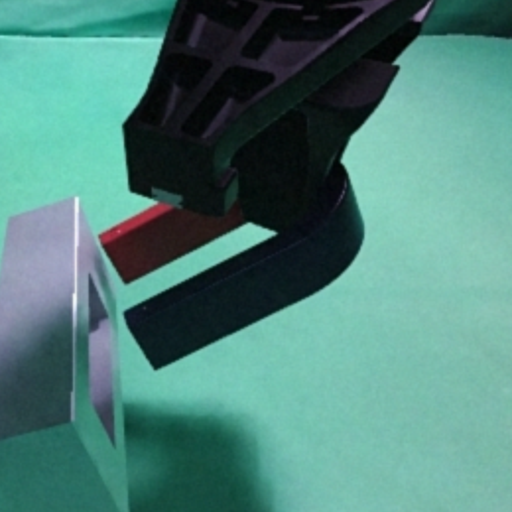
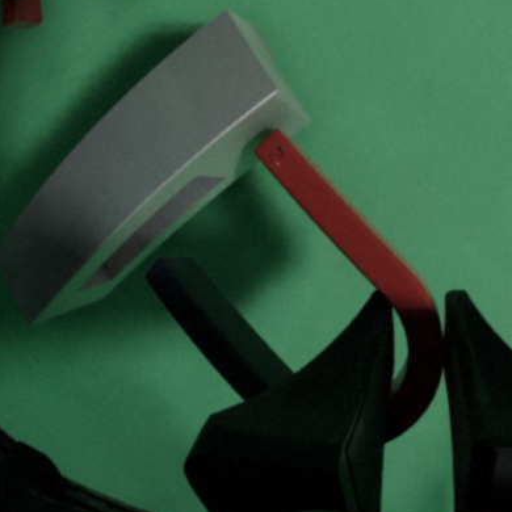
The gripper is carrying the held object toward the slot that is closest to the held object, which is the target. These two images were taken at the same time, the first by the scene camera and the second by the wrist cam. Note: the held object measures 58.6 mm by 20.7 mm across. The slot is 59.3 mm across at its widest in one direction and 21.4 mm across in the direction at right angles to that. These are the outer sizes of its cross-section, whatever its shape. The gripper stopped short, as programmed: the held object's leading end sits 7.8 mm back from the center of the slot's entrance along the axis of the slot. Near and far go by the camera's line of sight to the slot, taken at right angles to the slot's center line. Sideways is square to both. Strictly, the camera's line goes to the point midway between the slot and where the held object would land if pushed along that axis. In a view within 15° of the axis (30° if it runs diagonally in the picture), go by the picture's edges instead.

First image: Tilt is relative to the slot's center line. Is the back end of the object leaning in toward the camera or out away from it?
away
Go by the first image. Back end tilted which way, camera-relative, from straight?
Away from the camera.
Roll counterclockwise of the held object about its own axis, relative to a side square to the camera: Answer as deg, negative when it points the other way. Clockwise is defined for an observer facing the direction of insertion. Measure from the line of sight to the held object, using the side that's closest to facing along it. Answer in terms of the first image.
35
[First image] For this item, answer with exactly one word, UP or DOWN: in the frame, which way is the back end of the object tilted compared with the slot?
UP
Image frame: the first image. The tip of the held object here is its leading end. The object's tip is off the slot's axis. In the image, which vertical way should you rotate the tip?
Up
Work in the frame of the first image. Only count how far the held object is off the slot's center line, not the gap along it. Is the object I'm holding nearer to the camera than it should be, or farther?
It's farther than it should be.
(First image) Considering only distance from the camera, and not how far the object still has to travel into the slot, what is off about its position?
It is too far from the camera
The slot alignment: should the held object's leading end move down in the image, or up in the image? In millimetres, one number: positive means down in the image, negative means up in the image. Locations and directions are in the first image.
14.8
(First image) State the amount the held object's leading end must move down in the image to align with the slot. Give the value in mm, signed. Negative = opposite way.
14.8
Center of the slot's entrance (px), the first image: [100, 352]
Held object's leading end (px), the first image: [122, 298]
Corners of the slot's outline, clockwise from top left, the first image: [88, 270], [109, 317], [115, 451], [89, 399]
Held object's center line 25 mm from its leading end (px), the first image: [190, 264]
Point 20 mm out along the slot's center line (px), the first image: [164, 335]
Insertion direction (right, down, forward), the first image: [-0.94, 0.28, 0.19]
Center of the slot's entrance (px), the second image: [146, 235]
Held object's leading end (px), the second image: [217, 207]
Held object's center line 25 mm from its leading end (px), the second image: [271, 272]
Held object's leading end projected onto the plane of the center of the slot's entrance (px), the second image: [204, 185]
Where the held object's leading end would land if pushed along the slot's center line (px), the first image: [100, 304]
